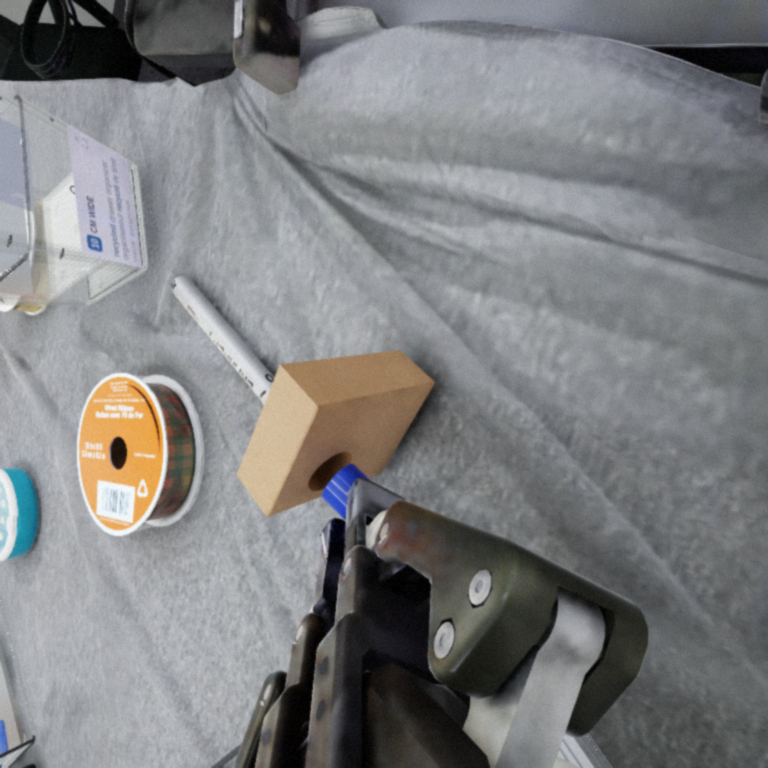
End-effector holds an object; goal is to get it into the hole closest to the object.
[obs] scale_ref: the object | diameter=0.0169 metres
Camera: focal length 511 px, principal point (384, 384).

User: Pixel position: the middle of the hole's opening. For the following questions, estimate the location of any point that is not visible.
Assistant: (330, 471)
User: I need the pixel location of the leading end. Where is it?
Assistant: (337, 480)
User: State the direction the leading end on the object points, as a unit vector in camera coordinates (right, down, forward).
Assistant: [-0.73, -0.61, 0.30]
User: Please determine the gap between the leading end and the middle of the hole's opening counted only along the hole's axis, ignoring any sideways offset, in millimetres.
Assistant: 8 mm
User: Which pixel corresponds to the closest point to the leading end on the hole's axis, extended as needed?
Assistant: (342, 486)
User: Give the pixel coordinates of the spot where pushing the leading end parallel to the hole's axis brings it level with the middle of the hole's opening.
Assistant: (325, 465)
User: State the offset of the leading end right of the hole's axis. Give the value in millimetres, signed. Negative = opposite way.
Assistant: 0
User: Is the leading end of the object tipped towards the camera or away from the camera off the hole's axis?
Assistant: Towards
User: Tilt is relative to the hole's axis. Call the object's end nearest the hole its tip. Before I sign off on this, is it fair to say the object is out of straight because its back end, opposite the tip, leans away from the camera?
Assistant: Yes
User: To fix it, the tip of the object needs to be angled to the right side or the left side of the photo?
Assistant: It needs to be angled to the right side.
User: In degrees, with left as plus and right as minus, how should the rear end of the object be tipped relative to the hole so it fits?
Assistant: +6°
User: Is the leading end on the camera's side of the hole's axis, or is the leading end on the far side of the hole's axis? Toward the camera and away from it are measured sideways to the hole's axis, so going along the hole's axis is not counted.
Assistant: Camera's side
